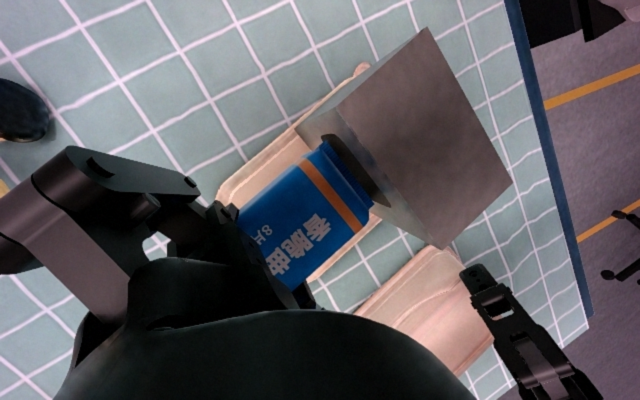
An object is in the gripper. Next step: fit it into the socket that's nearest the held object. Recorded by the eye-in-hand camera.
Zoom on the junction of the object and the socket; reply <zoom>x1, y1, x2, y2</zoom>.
<zoom>220, 40, 420, 240</zoom>
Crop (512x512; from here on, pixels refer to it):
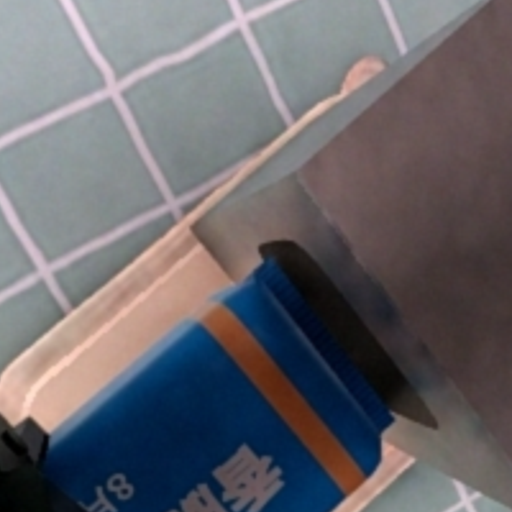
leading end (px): (335, 341)
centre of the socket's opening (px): (344, 335)
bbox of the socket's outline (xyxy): [250, 235, 451, 437]
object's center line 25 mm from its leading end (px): (256, 410)
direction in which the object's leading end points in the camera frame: [0.75, -0.66, 0.07]
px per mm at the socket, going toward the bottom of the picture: 4.1
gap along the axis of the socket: 3 mm
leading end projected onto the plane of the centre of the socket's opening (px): (345, 332)
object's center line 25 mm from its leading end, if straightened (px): (258, 412)

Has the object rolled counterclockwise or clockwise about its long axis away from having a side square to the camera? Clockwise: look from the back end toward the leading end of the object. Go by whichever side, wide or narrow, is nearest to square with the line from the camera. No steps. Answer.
clockwise

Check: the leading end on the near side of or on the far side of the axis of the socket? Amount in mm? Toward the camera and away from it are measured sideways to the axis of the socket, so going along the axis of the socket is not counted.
Hard to tell from this view: somewhere between 5 mm to the near side and 6 mm to the far side. I'd look again from closer, or from another side.
